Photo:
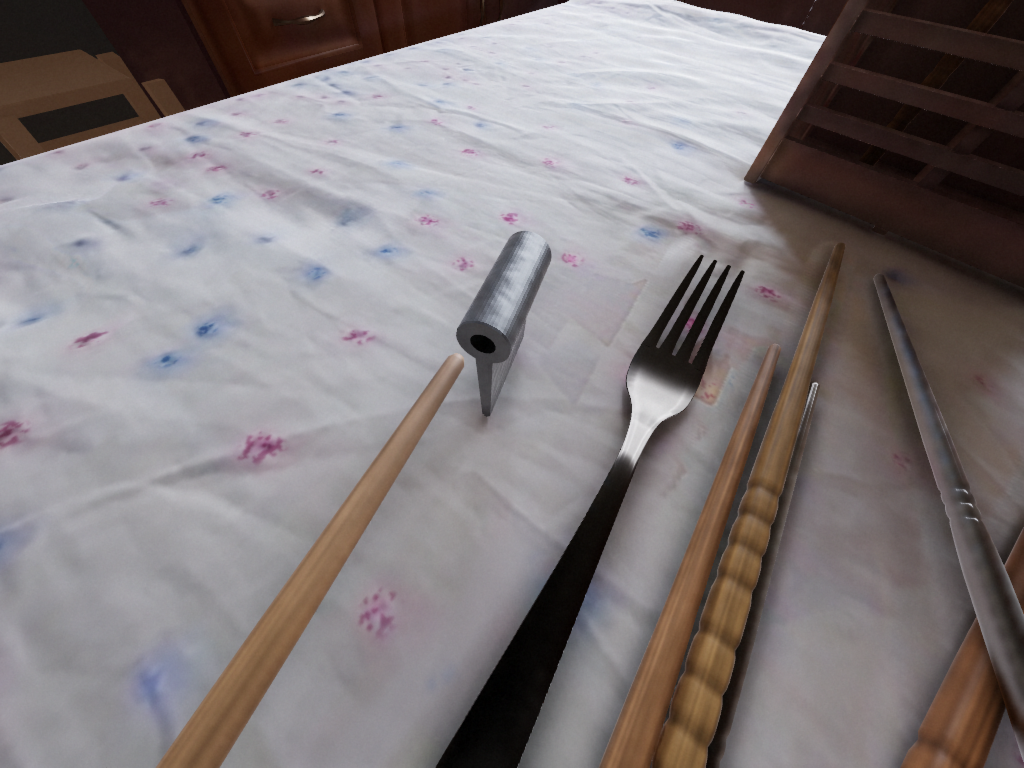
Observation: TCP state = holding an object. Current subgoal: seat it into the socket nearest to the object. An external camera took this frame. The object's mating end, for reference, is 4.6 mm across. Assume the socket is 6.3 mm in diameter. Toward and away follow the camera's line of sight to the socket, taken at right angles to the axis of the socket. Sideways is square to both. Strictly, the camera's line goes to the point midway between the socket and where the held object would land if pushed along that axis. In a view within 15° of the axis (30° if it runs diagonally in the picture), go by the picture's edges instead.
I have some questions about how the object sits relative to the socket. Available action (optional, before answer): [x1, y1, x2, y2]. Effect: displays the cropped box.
[360, 280, 620, 540]
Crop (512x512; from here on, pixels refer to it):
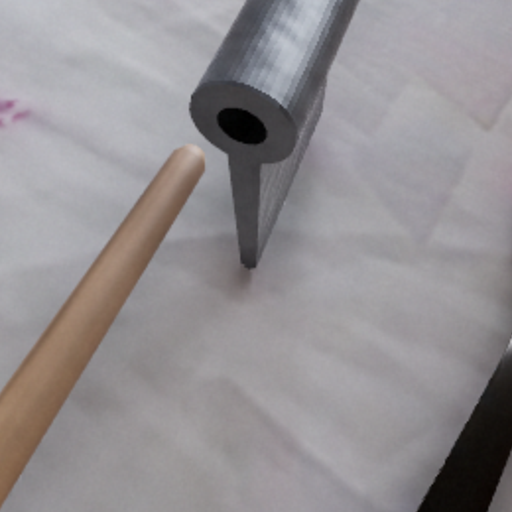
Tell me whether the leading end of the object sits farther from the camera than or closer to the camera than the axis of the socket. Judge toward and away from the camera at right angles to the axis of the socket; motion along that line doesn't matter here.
closer
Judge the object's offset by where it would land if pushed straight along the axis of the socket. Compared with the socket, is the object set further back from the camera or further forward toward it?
Further forward
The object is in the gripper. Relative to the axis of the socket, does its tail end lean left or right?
left
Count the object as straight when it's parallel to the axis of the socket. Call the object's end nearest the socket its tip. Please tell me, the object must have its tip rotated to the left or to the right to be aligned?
To the left.
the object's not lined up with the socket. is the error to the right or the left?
to the left
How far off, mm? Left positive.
3.3 mm
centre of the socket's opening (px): (241, 126)
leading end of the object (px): (195, 151)
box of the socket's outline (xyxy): [217, 107, 267, 144]
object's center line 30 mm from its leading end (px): (25, 410)
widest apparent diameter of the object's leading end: 38 px
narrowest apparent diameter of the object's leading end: 19 px
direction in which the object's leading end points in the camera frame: [0.39, -0.76, 0.52]
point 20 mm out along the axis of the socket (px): (171, 268)
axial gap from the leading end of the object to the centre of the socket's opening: 8.5 mm
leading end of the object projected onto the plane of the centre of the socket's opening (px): (225, 95)
